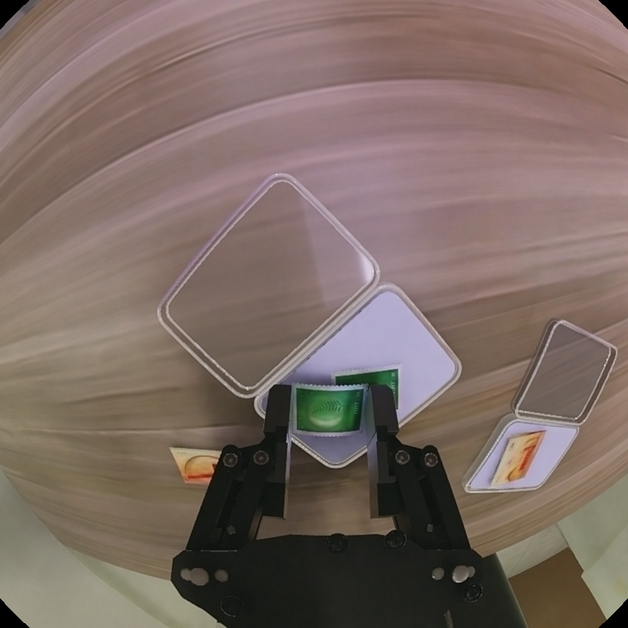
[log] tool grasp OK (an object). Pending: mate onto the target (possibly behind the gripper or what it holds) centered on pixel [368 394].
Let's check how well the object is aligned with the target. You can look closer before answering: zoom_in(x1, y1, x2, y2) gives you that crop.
zoom_in(200, 290, 460, 550)
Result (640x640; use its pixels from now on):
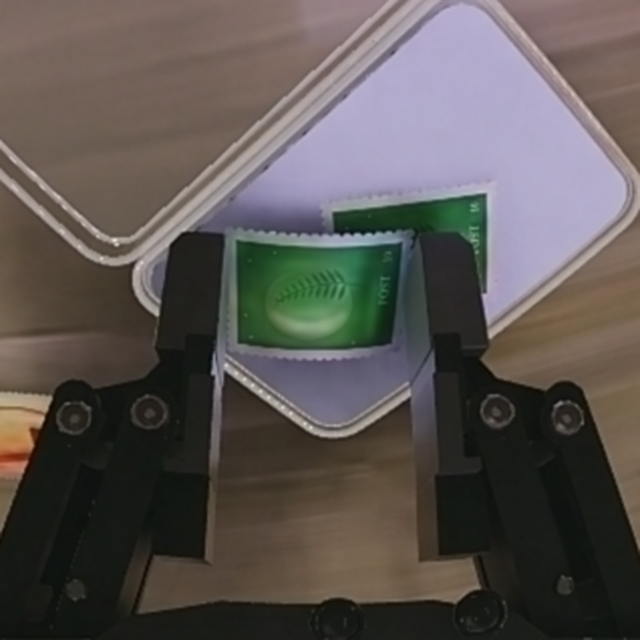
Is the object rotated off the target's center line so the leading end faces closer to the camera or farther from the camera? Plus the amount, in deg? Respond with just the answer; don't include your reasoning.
0°
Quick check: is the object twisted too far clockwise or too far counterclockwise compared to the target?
clockwise
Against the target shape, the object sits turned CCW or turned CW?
CW
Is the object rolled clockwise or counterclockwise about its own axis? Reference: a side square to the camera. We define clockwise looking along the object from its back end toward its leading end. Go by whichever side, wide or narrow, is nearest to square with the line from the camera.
Clockwise
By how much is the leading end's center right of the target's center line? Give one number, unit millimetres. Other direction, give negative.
-17
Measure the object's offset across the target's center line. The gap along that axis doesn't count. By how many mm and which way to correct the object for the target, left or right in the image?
17 mm right
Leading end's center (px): x=316, y=293
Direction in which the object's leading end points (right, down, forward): [0.02, -0.26, 0.97]
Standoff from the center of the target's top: 7 mm
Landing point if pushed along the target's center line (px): x=316, y=272
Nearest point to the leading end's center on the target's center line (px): x=418, y=276
